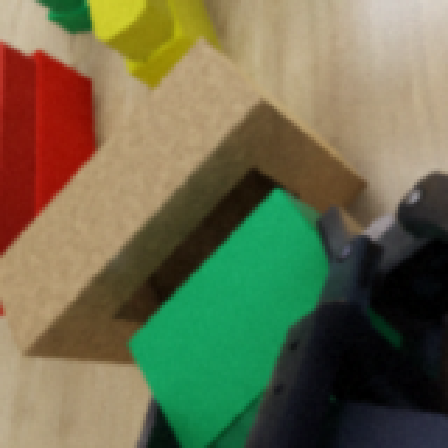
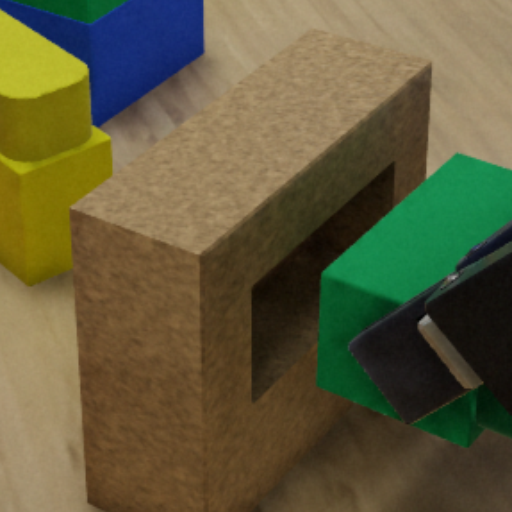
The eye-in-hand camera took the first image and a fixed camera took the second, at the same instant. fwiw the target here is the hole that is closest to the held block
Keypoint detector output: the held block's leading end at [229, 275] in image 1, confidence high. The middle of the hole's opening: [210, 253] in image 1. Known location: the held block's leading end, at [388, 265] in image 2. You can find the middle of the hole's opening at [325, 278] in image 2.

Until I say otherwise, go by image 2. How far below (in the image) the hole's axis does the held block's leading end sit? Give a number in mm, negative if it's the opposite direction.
-8
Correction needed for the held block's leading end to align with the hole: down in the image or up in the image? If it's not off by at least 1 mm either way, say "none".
Down
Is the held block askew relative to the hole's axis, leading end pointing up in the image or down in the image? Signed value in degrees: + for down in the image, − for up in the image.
-1
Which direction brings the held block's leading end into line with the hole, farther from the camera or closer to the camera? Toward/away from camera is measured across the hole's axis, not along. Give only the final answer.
Farther
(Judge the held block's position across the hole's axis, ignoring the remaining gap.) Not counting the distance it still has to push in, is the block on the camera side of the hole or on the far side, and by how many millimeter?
On the camera side, 1 mm.
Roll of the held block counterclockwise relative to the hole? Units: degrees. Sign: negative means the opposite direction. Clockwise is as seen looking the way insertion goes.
-1
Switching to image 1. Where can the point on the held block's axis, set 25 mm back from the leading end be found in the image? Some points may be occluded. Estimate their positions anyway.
[275, 341]
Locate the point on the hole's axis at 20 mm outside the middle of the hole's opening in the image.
[242, 299]
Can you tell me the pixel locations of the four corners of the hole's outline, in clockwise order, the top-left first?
[252, 166], [300, 196], [174, 328], [110, 318]
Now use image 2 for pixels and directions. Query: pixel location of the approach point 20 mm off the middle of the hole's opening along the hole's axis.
[400, 305]
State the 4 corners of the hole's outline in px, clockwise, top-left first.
[251, 286], [395, 159], [390, 272], [251, 405]
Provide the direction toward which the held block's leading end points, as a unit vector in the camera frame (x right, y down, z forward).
[-0.80, -0.30, 0.52]
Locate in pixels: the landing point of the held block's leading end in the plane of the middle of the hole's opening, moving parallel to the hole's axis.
[334, 246]
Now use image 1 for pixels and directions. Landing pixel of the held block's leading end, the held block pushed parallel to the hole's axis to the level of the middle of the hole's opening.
[205, 241]
